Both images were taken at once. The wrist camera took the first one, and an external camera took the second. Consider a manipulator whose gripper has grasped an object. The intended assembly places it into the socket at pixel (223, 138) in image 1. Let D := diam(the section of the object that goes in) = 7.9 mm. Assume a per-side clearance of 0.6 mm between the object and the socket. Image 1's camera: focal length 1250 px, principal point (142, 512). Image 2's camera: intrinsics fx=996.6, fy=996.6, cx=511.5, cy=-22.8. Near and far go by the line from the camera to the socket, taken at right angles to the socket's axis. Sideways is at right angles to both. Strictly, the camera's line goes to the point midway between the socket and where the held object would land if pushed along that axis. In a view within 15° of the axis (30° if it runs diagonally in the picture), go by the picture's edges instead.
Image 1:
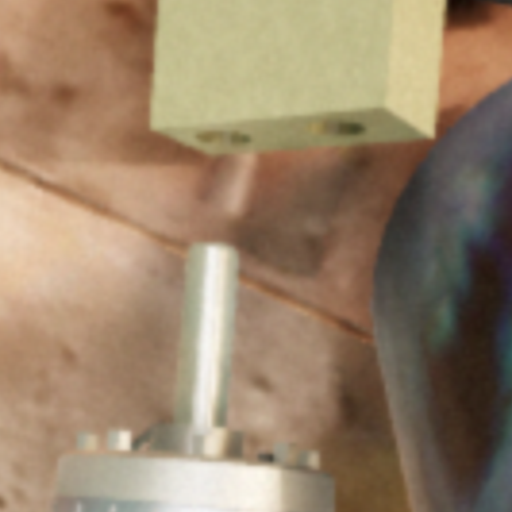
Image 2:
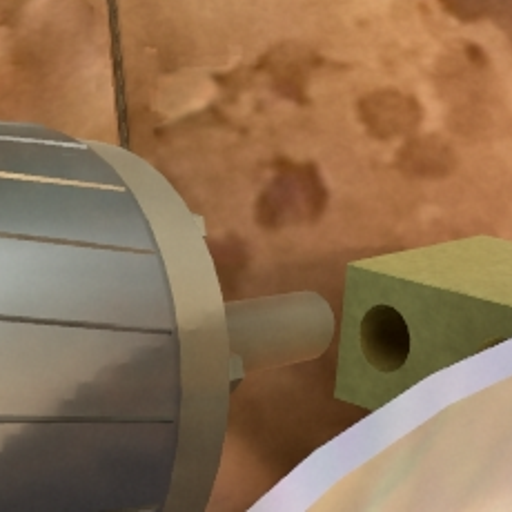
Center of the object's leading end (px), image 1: (213, 248)
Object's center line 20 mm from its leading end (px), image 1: (203, 377)
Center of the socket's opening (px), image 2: (384, 338)
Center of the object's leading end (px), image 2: (313, 324)
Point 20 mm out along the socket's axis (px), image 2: (278, 371)
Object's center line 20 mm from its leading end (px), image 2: (184, 348)
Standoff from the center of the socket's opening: 18.3 mm
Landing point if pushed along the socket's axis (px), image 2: (407, 298)
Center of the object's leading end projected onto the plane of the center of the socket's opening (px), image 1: (222, 127)
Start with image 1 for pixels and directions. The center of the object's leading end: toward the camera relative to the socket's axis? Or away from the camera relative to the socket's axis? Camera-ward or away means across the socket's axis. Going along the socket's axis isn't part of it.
Toward
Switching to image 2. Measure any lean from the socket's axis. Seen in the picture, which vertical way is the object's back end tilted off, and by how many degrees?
Up, 2.9°
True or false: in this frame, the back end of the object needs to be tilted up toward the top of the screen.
False
